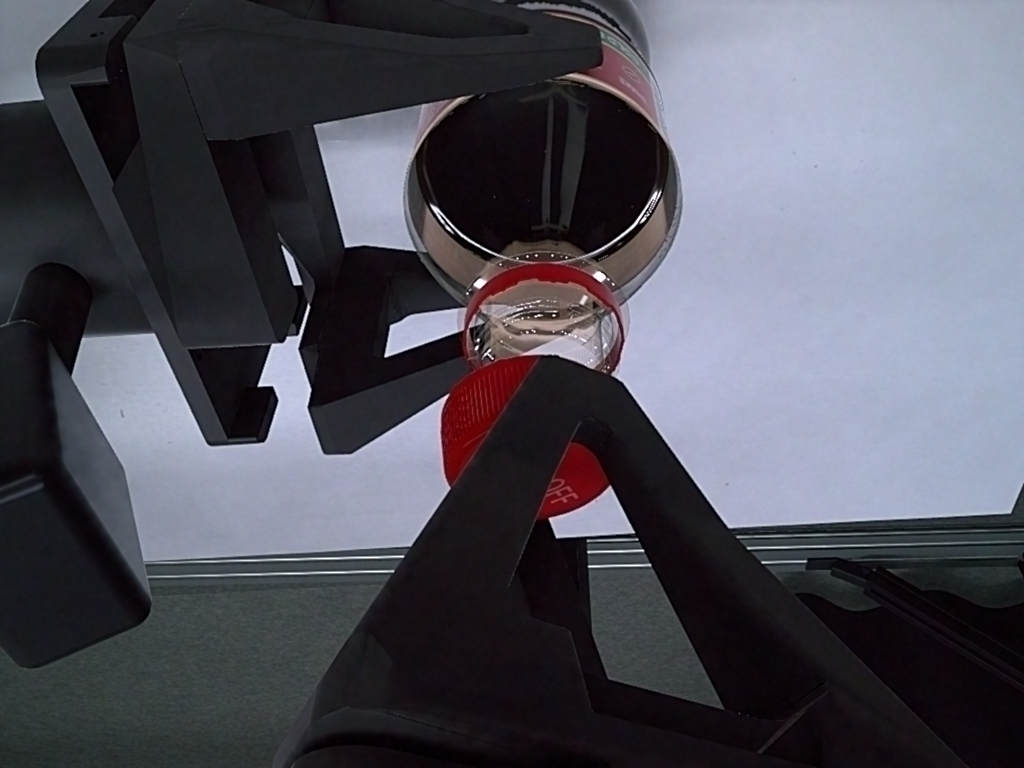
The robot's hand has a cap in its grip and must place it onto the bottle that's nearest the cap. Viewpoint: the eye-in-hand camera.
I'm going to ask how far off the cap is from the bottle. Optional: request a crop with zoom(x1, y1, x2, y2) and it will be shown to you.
zoom(370, 260, 650, 540)
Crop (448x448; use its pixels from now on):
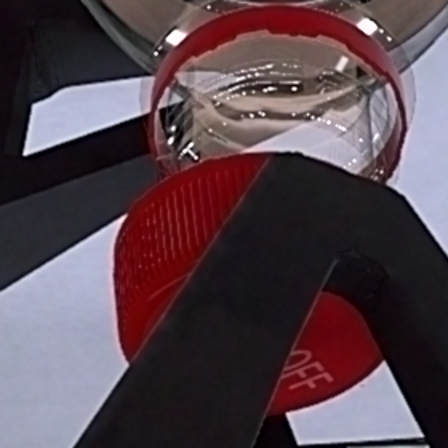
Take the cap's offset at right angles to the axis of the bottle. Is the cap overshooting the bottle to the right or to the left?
left
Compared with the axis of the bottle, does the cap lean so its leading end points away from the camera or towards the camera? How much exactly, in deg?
3.8° towards
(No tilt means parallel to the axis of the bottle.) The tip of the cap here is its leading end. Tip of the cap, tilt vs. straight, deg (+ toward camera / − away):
3.8°
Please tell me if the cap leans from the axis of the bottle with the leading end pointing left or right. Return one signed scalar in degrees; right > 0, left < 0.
-6.3
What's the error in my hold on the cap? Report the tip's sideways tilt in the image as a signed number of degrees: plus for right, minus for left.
-6.3°
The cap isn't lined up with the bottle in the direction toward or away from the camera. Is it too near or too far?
Too far
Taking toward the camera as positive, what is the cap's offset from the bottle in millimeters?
-0.7 mm
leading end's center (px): (252,247)
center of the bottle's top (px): (278,199)
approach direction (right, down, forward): [0.02, -0.67, 0.74]
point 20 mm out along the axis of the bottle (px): (280,334)
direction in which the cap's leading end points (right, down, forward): [-0.09, -0.72, 0.69]
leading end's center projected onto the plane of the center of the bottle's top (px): (252,203)
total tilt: 7.4°
